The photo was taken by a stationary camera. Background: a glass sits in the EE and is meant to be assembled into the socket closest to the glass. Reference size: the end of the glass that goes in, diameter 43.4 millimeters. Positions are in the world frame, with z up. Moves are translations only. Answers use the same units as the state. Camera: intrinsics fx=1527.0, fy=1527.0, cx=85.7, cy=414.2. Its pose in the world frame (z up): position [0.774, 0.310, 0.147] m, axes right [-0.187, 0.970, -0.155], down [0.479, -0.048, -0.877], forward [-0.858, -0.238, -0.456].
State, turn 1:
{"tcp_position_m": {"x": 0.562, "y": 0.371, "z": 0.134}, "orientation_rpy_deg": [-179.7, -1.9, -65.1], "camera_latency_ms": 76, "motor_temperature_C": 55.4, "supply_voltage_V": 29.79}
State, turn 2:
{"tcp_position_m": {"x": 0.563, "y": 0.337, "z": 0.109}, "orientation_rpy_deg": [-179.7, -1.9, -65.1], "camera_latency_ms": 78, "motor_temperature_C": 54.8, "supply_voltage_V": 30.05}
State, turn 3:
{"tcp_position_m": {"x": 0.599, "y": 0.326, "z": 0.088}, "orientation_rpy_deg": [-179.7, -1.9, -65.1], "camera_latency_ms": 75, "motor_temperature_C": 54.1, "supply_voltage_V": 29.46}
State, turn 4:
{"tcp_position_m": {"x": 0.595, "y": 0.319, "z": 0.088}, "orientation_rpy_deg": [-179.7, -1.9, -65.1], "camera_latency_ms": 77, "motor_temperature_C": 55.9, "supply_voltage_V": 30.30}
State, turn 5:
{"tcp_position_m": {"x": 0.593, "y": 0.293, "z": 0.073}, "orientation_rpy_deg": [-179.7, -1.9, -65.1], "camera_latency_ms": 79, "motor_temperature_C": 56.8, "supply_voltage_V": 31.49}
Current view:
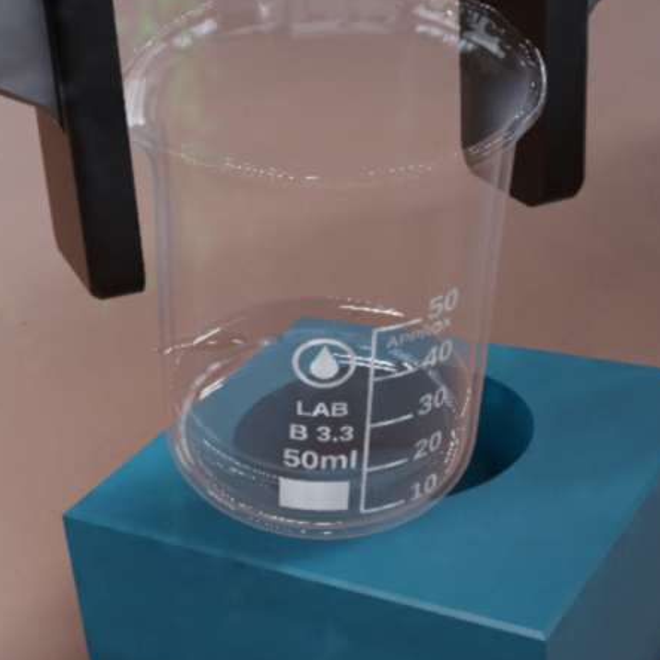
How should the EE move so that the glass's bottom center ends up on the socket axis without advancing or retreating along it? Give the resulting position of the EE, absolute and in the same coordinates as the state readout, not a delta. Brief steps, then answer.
Now at {"x": 0.593, "y": 0.293, "z": 0.073}
Move by {"x": -0.013, "y": 0.008, "z": 0.000}
x: 0.593 - 0.013 = 0.580
y: 0.293 + 0.008 = 0.301
z: 0.073 + 0.000 = 0.073
So: {"x": 0.580, "y": 0.301, "z": 0.073}
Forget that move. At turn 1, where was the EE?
{"x": 0.562, "y": 0.371, "z": 0.134}
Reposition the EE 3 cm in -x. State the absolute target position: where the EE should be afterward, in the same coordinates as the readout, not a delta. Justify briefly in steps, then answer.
Now at {"x": 0.593, "y": 0.293, "z": 0.073}
Move by {"x": -0.030, "y": 0.000, "z": 0.000}
x: 0.593 - 0.030 = 0.563
y: 0.293 + 0.000 = 0.293
z: 0.073 + 0.000 = 0.073
So: {"x": 0.563, "y": 0.293, "z": 0.073}
